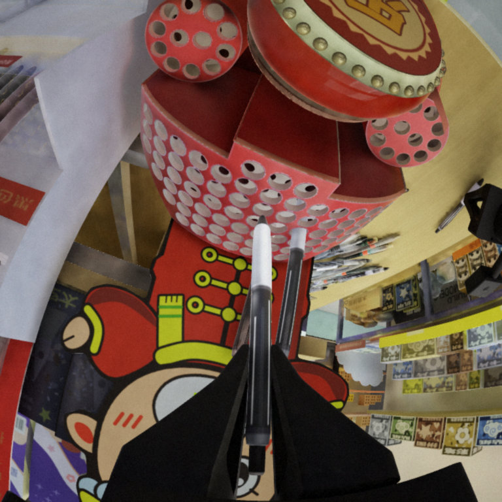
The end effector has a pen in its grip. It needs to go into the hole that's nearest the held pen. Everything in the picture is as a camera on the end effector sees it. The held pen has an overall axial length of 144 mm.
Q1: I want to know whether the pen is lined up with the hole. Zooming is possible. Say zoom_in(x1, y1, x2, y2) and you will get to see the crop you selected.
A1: zoom_in(230, 180, 330, 280)
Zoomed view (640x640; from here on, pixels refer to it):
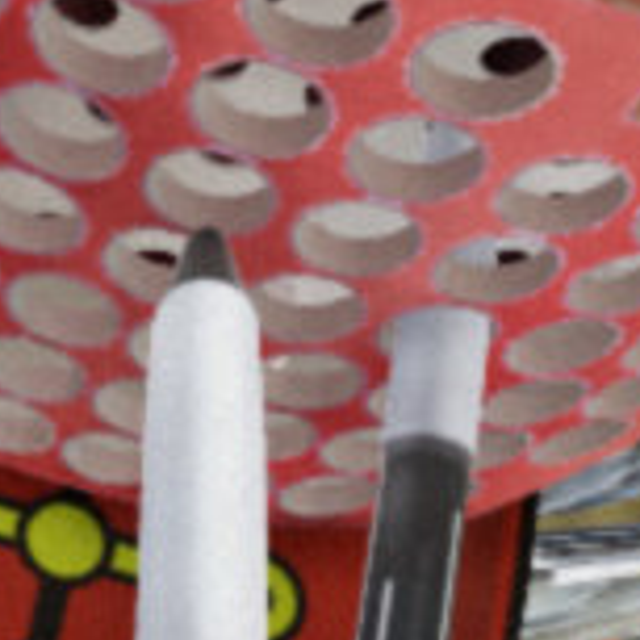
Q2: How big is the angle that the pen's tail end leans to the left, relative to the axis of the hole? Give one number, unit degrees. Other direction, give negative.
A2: -7
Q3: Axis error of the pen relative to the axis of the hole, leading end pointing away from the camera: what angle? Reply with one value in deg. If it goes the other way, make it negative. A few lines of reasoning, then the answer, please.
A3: If it were straight, the pen would be seen about 54° from end-on
It's seen about 40° from end-on
Its tail end leans 54 - 40 = 14° nearer to the camera, so its leading end points further from the camera
So: 14
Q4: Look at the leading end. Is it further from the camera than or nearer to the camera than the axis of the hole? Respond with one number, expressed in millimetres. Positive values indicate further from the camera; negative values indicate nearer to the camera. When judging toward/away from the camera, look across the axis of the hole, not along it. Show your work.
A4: Leading end at (206, 235), hole at (208, 192)
Gap along the axis ≈ 3.1 mm
Pushed straight in, it lands at (211, 211)
Its miss has a component of 17.7 px further from the camera
Scale that way ≈ 5.9 px/mm
Offset = 17.7 / 5.9 = 3.0 mm
So: 3.0
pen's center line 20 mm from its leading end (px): (204, 373)
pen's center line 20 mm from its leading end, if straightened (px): (172, 400)
